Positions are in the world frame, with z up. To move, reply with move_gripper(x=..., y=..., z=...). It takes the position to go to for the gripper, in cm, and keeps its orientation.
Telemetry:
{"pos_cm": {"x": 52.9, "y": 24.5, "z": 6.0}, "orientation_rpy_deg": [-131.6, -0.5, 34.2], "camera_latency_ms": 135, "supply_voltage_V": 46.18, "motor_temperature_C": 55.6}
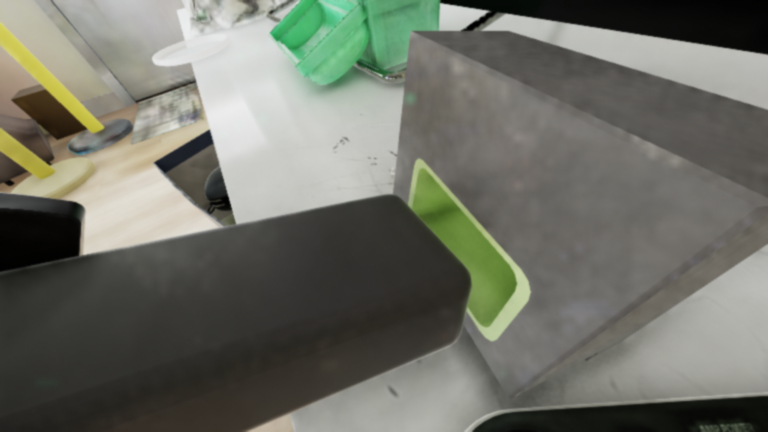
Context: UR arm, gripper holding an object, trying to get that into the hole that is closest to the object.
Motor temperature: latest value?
55.6 C

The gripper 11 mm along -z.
move_gripper(x=52.9, y=24.5, z=4.9)
